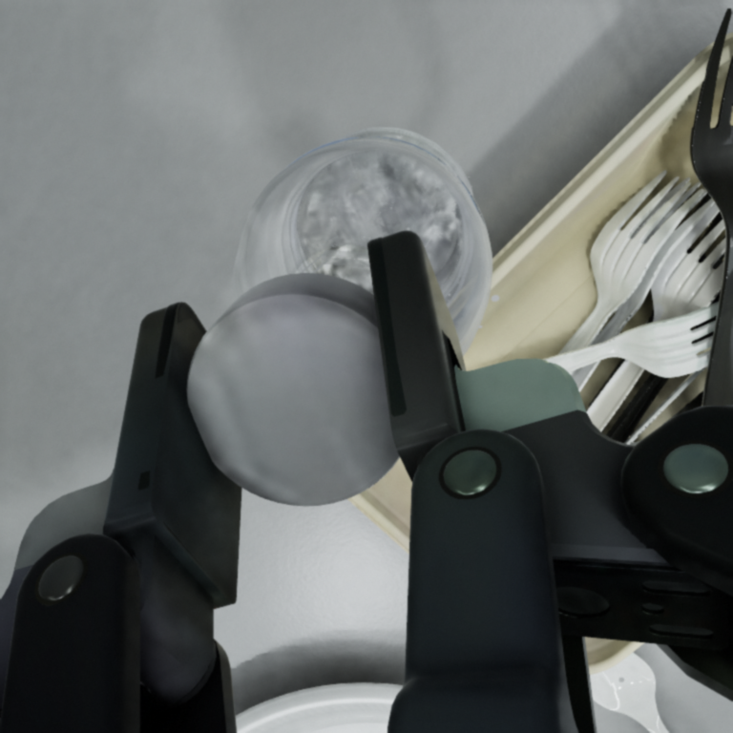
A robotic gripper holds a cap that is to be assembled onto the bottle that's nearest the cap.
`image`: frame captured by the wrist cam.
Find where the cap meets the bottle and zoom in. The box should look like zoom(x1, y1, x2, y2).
zoom(120, 190, 490, 560)
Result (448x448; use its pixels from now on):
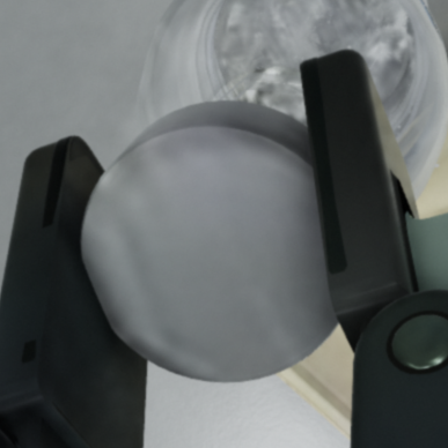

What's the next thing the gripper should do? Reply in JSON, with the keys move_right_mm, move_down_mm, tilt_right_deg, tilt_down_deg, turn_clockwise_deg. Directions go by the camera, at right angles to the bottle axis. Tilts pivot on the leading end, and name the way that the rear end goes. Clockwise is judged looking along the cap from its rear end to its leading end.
{"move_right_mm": 1.9, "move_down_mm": -0.6, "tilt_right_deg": 1, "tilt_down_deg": -3, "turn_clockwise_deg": 0}
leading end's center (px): (232, 223)
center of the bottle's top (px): (272, 159)
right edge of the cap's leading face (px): (360, 226)
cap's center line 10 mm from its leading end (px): (219, 254)
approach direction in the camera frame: [0.06, -0.27, 0.96]
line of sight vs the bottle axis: 14°

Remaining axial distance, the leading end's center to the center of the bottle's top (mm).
Unclear when looking along the axis: roughly 22 to 38 mm. A look from the side would help.
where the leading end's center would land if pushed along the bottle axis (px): (259, 163)
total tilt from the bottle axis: 4°
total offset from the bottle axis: 2 mm
